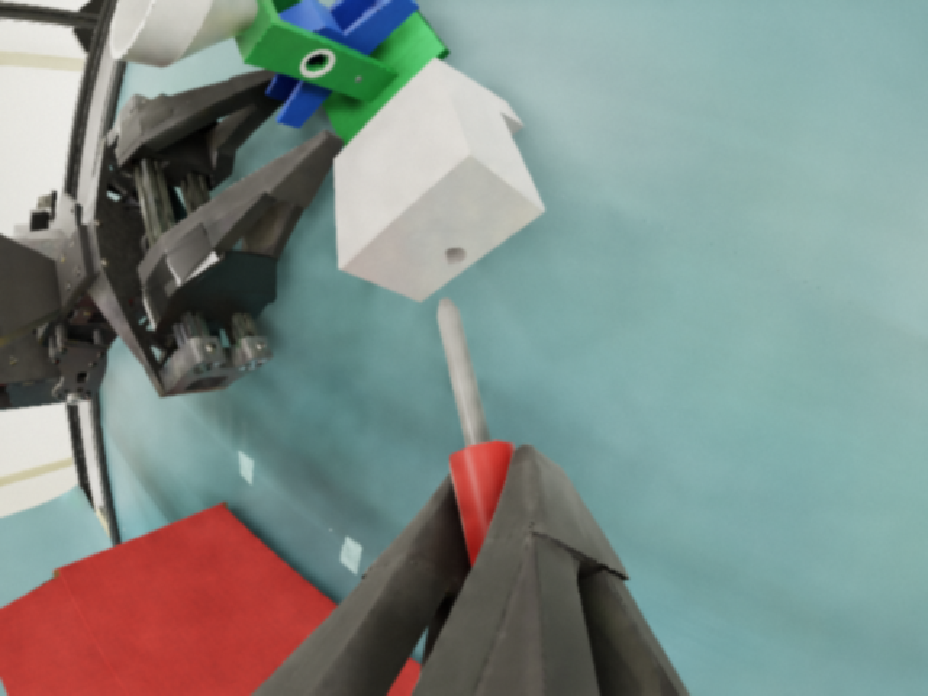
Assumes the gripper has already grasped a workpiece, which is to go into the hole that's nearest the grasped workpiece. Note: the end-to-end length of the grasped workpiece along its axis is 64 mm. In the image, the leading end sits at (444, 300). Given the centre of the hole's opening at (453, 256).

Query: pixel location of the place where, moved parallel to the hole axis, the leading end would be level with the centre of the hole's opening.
(435, 259)
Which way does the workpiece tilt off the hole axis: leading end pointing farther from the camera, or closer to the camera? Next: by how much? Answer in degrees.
farther, 1°
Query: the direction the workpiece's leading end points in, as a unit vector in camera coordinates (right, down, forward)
[-0.21, -0.85, 0.49]
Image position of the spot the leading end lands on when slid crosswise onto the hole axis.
(464, 296)
